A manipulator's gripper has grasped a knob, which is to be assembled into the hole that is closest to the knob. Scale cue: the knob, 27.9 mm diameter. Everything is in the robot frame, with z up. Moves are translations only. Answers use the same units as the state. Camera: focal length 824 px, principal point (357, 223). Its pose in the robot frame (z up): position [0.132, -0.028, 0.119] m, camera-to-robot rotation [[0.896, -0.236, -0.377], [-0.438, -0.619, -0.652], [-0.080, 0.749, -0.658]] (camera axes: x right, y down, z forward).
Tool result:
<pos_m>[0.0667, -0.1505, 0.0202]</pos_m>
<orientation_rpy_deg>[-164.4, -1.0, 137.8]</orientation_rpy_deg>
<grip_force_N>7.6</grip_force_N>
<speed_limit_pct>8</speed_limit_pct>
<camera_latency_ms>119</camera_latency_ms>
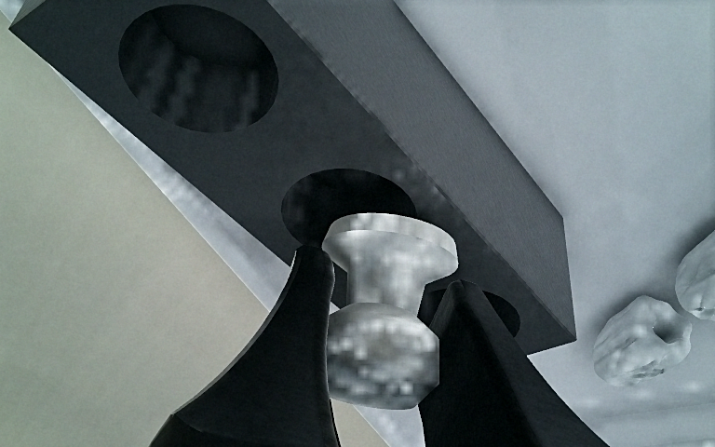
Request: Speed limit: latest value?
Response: 8%
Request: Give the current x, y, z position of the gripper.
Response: [0.0667, -0.1505, 0.0202]
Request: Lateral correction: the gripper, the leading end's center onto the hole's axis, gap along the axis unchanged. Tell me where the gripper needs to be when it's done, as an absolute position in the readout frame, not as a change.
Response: [0.0585, -0.1461, 0.0202]
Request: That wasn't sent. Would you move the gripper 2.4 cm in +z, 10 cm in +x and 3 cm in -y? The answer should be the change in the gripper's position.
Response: [0.1000, -0.0300, 0.0240]
